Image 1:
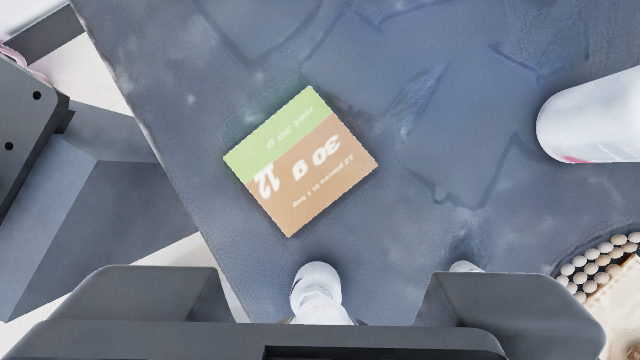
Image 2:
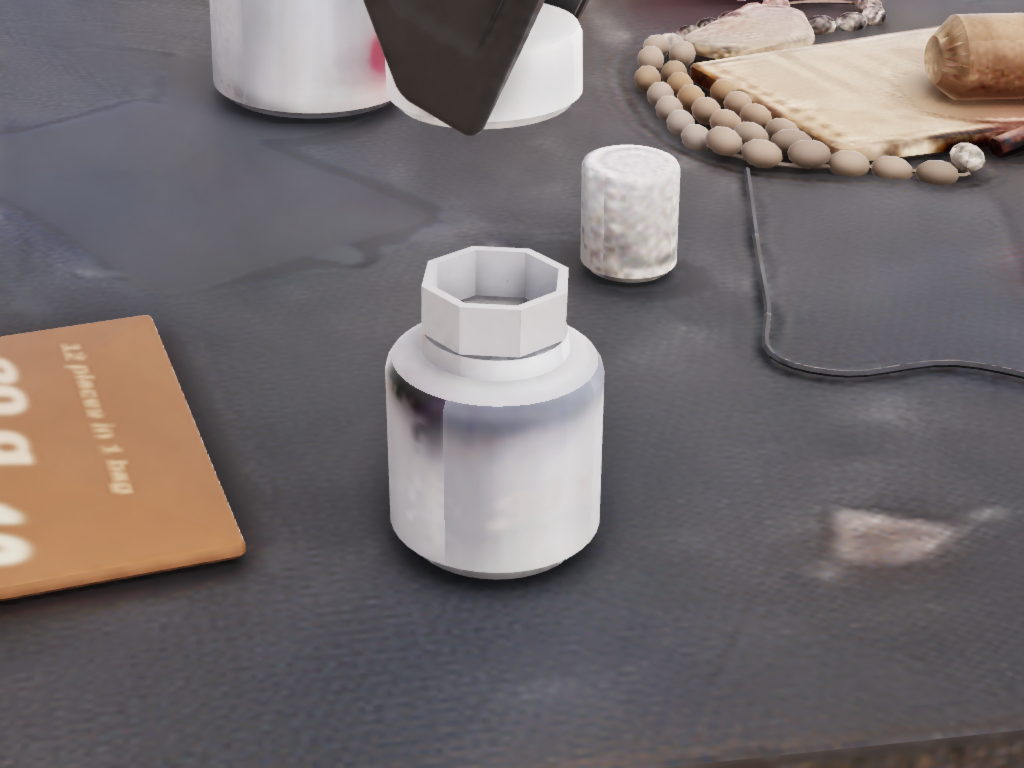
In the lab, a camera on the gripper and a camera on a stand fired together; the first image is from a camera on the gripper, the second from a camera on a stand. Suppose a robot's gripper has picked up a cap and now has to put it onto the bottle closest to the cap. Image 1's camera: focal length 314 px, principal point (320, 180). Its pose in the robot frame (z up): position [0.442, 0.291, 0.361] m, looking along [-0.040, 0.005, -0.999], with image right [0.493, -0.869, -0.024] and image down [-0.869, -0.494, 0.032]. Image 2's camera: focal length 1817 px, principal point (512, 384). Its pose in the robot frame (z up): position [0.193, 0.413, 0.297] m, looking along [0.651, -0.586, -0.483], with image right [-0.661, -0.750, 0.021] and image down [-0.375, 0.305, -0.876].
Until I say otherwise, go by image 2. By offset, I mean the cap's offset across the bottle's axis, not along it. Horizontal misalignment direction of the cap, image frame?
left

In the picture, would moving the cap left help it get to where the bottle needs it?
No

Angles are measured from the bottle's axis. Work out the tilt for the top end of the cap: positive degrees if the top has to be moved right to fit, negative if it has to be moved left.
+2.2°

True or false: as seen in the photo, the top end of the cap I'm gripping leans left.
True

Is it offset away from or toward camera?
Away

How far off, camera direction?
5.8 mm too far from the camera.

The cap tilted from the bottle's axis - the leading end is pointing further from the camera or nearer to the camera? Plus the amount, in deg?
1.1° nearer
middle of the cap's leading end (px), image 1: (322, 324)
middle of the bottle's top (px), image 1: (314, 309)
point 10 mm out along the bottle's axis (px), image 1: (313, 317)
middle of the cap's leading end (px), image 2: (485, 100)
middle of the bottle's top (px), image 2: (496, 276)
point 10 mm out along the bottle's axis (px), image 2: (497, 212)
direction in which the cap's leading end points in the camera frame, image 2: [0.02, 0.88, 0.47]
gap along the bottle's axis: 24.4 mm
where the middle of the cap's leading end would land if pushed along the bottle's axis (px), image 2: (482, 259)
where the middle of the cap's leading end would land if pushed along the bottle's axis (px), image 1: (322, 302)

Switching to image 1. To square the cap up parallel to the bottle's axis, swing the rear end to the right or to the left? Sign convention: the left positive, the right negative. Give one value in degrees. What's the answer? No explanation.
+0.1
